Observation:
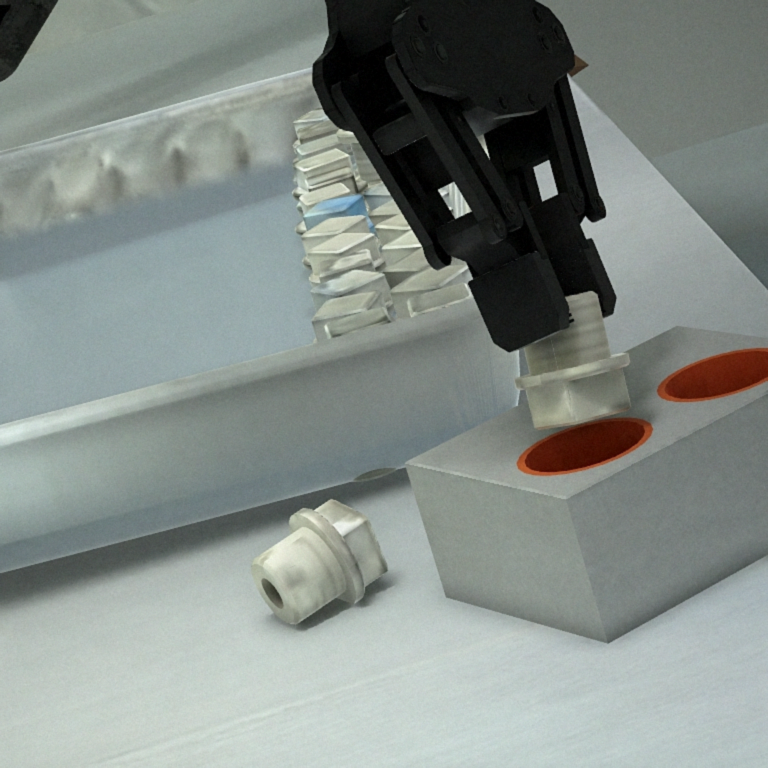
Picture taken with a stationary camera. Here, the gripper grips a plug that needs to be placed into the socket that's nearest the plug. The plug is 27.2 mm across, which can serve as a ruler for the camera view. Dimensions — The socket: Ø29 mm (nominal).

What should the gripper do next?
Swing the plug's rear end 3 deg to the left and 15 deg nearer to the camera, pivoting on its bottom. Move the plug 1.4 mm to the left and 0.7 mm nearer to the camera. Then slide it straight in.
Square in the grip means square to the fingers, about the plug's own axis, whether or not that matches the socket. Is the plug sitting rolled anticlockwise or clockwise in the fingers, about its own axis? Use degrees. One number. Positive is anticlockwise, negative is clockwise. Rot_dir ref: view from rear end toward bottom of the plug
-30
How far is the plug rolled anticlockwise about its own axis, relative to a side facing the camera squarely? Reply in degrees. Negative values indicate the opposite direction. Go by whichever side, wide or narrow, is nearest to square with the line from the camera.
35
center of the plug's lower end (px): (583, 420)
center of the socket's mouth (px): (584, 446)
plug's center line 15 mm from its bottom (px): (568, 357)
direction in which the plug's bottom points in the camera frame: [0.23, 0.97, 0.03]
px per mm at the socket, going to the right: 4.3
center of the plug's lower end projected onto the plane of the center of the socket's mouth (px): (590, 443)
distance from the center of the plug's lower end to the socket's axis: 1.6 mm
